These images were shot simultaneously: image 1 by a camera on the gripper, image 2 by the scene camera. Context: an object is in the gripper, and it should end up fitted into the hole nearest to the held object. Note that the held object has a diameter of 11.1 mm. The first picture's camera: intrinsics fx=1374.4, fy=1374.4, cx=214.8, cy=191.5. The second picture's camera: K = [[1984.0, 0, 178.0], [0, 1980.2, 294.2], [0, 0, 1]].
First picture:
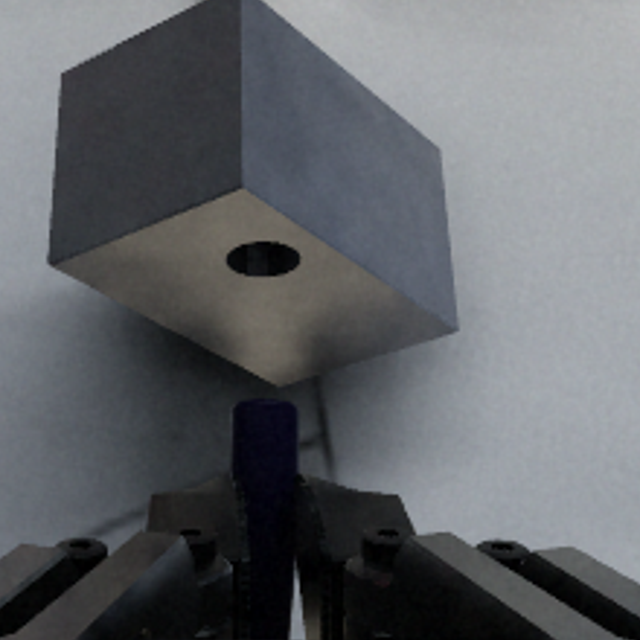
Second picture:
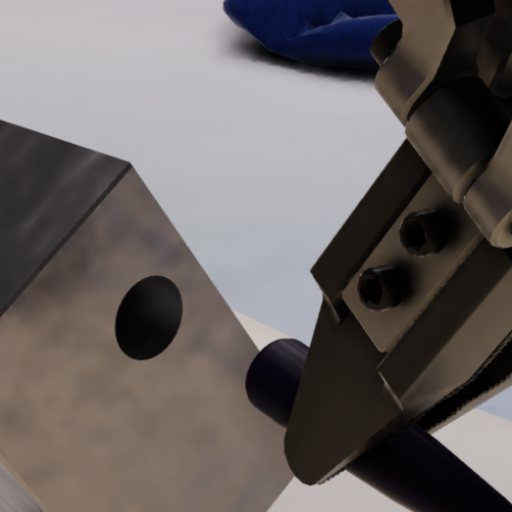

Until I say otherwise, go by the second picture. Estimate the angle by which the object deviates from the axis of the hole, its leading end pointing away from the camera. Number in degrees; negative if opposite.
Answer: -4

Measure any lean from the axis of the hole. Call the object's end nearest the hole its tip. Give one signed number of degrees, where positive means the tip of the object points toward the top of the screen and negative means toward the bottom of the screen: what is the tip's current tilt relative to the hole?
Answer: 10

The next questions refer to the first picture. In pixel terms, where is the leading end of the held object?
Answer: (265,405)

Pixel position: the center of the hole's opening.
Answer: (263,259)

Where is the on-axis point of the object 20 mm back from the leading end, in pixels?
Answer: (263,530)

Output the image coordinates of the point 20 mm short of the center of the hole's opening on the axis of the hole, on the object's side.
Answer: (265,365)

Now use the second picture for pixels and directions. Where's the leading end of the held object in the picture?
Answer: (273,370)

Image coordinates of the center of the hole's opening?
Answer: (149,318)

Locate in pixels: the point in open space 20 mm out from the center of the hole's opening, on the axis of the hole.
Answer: (239,355)

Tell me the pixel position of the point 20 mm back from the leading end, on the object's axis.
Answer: (370,439)

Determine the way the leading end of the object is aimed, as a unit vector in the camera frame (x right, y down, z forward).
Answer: [-0.61, -0.43, 0.66]

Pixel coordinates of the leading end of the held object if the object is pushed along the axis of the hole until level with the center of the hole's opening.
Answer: (148,319)

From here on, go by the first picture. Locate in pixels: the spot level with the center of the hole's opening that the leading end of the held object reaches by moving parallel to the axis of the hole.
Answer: (262,260)
